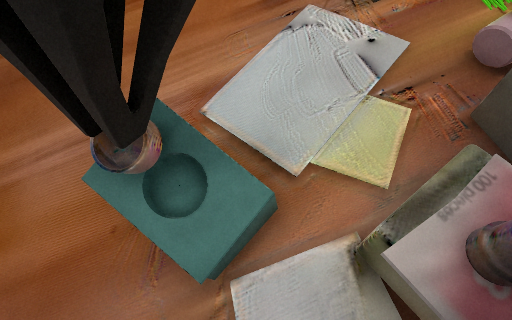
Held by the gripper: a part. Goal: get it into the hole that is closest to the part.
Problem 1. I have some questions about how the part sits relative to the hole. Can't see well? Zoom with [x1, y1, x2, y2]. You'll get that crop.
[10, 20, 250, 260]
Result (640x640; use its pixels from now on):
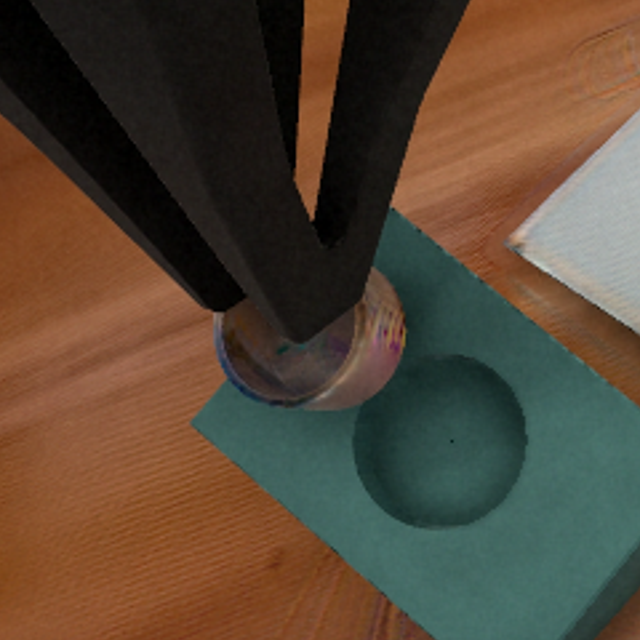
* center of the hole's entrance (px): [439, 440]
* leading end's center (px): [334, 333]
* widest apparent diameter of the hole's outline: 179 px
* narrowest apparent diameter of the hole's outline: 171 px
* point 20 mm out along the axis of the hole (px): [398, 437]
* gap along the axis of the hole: 9.0 mm
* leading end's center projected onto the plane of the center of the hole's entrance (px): [356, 340]
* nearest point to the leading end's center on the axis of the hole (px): [422, 439]
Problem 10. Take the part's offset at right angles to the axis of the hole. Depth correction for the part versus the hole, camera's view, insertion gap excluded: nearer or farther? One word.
nearer
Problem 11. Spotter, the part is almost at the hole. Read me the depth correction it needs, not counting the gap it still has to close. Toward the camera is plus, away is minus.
+19.8 mm
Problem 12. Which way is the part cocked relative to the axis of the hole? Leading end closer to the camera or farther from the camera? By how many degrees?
closer, 7.5°
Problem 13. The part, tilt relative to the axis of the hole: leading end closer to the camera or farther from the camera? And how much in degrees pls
closer, 7.5°
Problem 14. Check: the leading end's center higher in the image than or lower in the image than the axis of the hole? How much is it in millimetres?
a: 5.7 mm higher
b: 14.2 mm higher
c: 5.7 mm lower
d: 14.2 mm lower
b
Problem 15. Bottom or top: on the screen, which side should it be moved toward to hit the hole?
bottom
